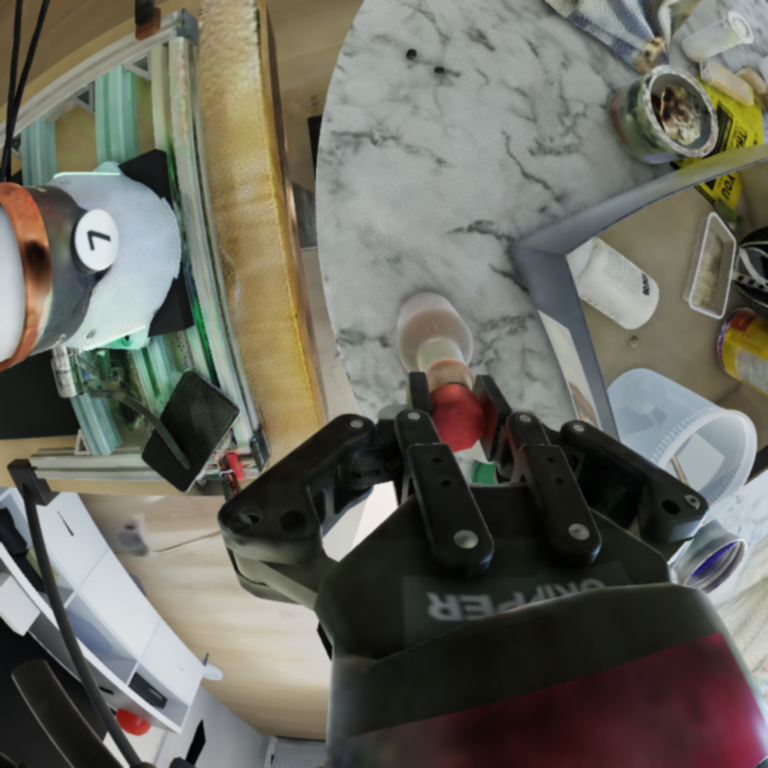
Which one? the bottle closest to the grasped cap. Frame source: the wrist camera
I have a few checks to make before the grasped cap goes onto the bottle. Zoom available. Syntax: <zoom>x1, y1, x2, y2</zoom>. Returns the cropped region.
<zoom>390, 370, 490, 470</zoom>
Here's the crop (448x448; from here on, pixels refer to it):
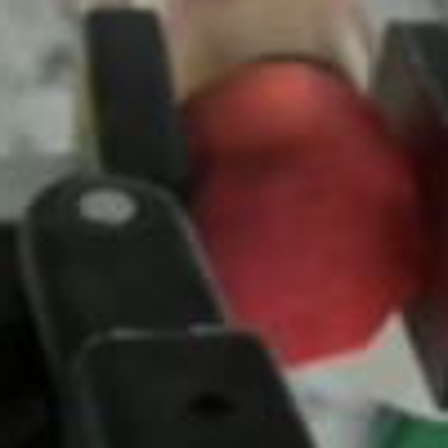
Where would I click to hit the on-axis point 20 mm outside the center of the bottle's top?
(309, 229)
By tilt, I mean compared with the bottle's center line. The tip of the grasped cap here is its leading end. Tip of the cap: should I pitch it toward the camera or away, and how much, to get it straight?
Away, 5.2°
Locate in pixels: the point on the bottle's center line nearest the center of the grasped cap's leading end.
(292, 171)
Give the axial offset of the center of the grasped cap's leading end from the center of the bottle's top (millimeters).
7.7
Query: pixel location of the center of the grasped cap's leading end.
(269, 178)
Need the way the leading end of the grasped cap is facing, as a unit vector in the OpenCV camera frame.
[0.01, -0.44, 0.90]
